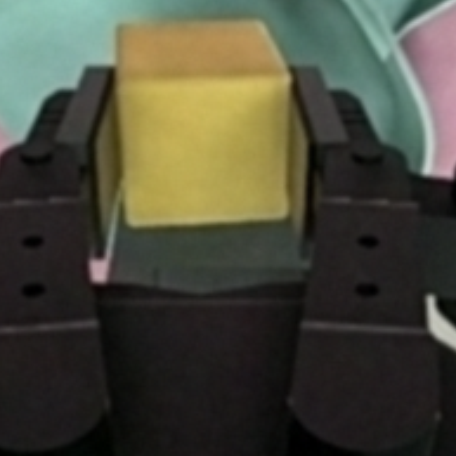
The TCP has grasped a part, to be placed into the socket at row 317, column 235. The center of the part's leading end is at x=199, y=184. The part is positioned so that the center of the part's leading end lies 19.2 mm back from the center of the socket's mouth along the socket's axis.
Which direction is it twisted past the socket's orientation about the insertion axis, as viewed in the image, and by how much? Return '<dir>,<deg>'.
counterclockwise,6

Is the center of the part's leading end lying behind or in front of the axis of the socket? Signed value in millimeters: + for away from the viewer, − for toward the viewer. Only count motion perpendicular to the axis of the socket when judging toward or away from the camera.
+21.0

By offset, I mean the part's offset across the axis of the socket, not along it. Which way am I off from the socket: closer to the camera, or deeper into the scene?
Deeper into the scene.

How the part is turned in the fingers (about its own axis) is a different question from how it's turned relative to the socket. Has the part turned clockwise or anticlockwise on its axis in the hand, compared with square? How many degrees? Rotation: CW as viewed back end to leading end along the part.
anticlockwise, 6 degrees

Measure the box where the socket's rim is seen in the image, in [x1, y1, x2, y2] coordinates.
[145, 265, 332, 377]

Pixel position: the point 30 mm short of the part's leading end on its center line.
x=198, y=52

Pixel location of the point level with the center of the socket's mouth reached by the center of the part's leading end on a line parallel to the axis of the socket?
x=200, y=257

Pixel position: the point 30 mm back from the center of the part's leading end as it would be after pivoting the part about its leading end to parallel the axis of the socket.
x=199, y=53
